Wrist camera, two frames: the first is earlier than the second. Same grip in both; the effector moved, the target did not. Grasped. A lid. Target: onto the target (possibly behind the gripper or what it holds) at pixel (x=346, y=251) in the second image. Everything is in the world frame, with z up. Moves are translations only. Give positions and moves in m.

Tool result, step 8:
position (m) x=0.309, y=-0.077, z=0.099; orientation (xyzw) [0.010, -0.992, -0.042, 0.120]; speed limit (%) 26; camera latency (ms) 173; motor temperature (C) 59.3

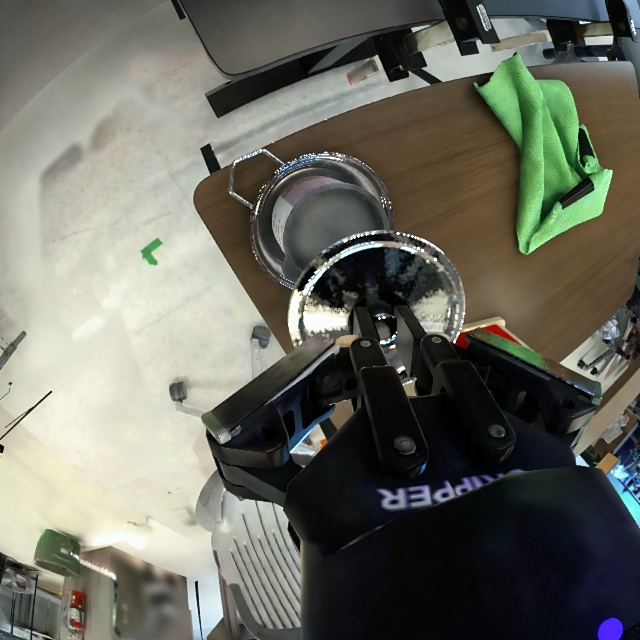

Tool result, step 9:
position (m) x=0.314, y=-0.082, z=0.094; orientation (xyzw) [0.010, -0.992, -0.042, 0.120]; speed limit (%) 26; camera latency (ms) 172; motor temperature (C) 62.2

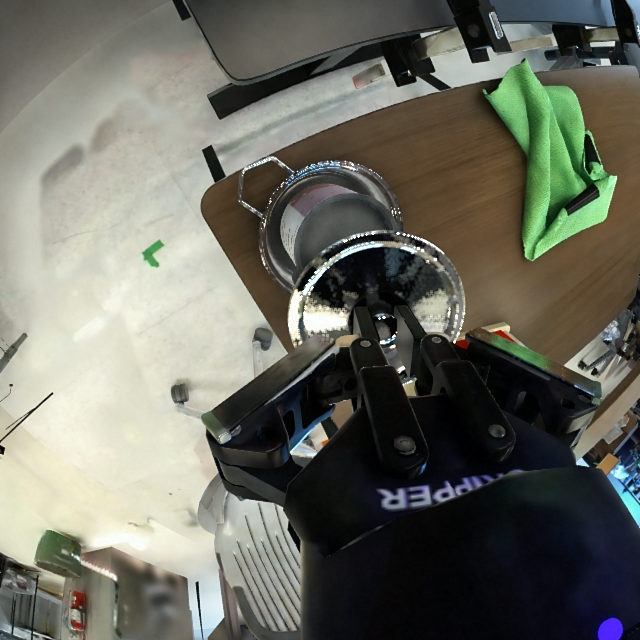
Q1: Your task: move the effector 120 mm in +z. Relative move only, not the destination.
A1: x=0.000, y=0.000, z=0.120
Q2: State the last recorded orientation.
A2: [0.010, -0.992, -0.042, 0.120]
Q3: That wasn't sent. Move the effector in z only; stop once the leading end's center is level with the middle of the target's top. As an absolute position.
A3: x=0.314, y=-0.082, z=0.063
